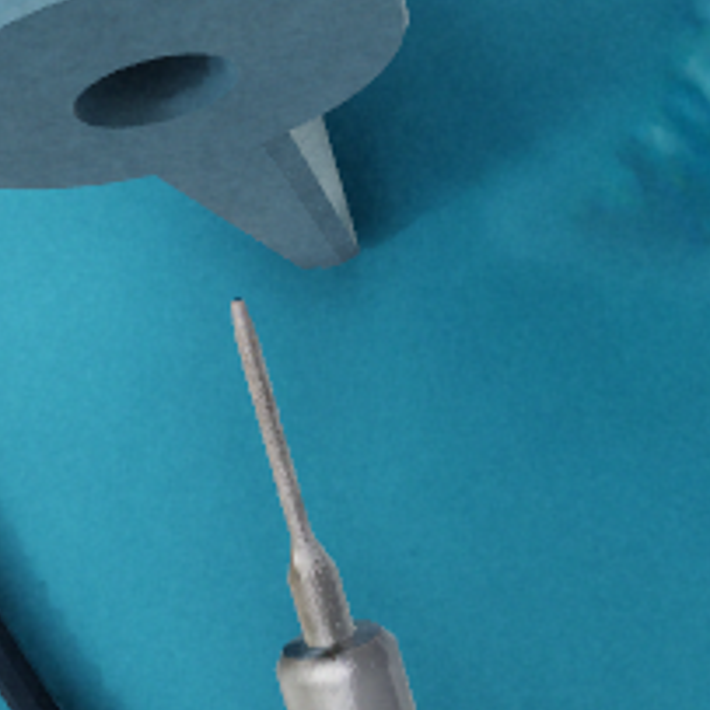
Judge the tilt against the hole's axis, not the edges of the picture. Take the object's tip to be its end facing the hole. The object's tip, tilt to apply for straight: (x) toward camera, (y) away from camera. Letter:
y

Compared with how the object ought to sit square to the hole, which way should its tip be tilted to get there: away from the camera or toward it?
Away from the camera

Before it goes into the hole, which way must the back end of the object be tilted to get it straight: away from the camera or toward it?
The back end must be tilted 13.8° toward the camera.

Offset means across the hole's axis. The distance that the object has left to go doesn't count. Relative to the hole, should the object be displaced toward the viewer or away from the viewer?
Toward the viewer

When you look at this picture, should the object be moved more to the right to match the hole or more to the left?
left

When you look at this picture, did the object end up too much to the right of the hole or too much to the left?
right

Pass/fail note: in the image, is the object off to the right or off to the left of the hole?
Off to the right
